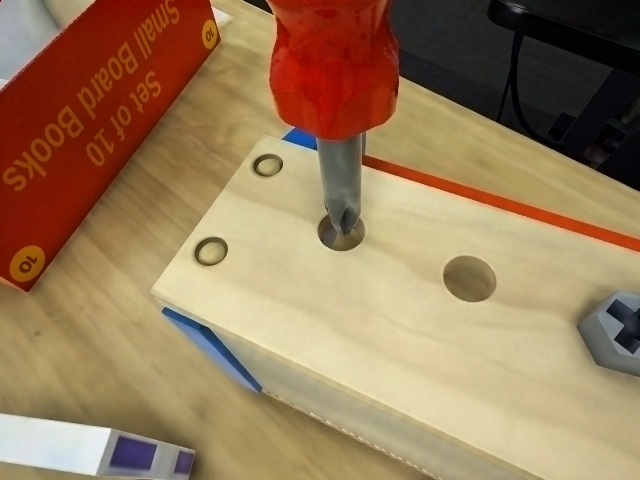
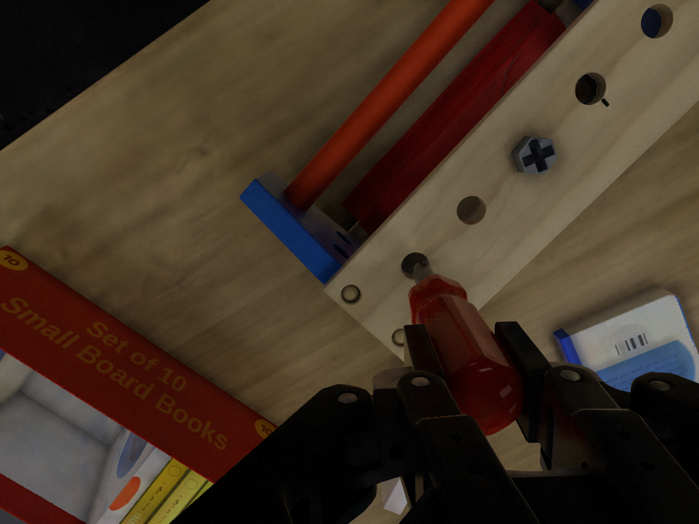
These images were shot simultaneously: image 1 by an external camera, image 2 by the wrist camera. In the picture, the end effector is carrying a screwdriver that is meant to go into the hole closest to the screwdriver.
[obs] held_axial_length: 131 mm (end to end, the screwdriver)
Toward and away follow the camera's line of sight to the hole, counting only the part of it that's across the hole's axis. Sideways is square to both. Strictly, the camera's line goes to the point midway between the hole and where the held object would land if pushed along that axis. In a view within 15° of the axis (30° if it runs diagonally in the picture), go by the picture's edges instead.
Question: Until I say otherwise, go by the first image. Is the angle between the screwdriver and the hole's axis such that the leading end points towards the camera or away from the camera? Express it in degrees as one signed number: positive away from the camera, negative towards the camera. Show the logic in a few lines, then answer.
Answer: Leading end at (344, 230)
50 mm back along its center line: (337, 105)
If it were straight, that would be at (340, 103)
The difference has a component of 1.8 px towards the camera
At about 3.4 px/mm, that's 1.8 / 3.4 = 0.5 mm
Its tail end leans asin(0.5 / 50) = 1° that way, so its leading end points away from the camera
Answer: 1
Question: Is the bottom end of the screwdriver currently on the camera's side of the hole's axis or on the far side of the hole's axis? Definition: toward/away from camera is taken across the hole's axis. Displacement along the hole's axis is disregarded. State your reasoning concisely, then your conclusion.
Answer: The first image: leading end at (344, 230), hole at (341, 230)
The second image: leading end at (419, 266), hole at (415, 266)
Let g be the gap along the axis, d the offset away from the first image's camera, and s the offset to the right in the first image
s ≈ 0.9 mm
In the first image it looks -0.1 mm out along the axis: 0.53 g + 0.85 d - 0.01 s = -0.1
In the second image it looks 0.9 mm out along the axis: 0.3 g - 0.64 d - 0.71 s = 0.9
Solving: g = 2.1 mm, d = -1.4 mm
Answer: camera's side
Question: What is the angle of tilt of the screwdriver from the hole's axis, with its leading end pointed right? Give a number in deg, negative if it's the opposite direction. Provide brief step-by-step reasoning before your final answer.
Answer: Leading end at (344, 230)
50 mm back along its center line: (337, 105)
If it were straight, that would be at (340, 103)
The difference has a component of 2.7 px left
At about 4.86 px/mm, that's 2.7 / 4.86 = 0.6 mm
Its tail end leans asin(0.6 / 50) = 1° that way, so its leading end points right
Answer: 1
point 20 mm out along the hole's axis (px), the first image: (339, 191)
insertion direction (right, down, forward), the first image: [0.07, 0.51, 0.86]
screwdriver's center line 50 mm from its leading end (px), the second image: (434, 299)
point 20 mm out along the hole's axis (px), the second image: (420, 277)
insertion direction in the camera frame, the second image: [0.00, -0.26, 0.96]
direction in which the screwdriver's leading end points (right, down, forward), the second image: [0.00, -0.28, 0.96]
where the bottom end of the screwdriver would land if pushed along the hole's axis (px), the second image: (418, 265)
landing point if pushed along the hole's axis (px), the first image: (344, 233)
